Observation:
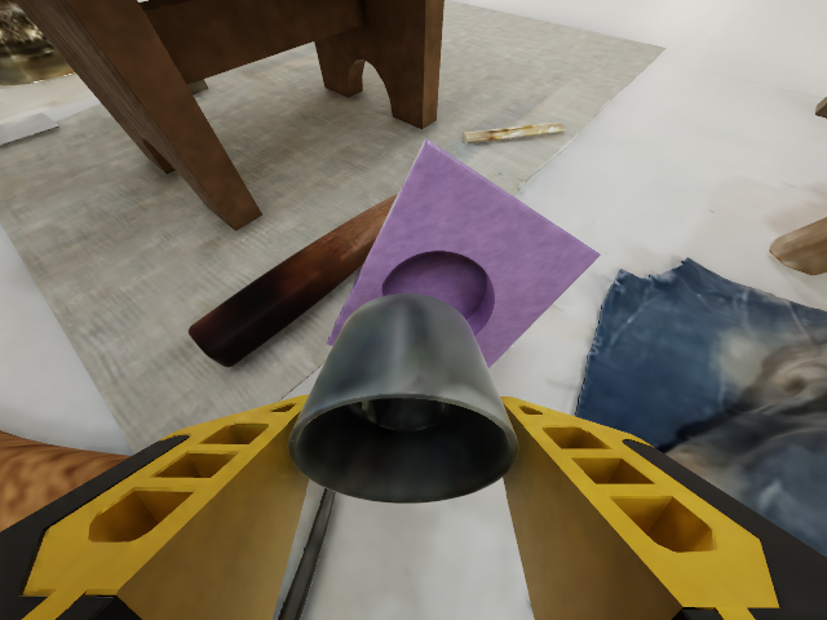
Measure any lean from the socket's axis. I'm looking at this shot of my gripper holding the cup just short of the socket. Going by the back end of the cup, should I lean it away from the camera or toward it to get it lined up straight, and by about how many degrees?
Toward the camera, 4°
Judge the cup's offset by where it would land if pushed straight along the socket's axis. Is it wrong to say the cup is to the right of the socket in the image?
Yes
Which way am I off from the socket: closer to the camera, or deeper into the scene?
Closer to the camera.
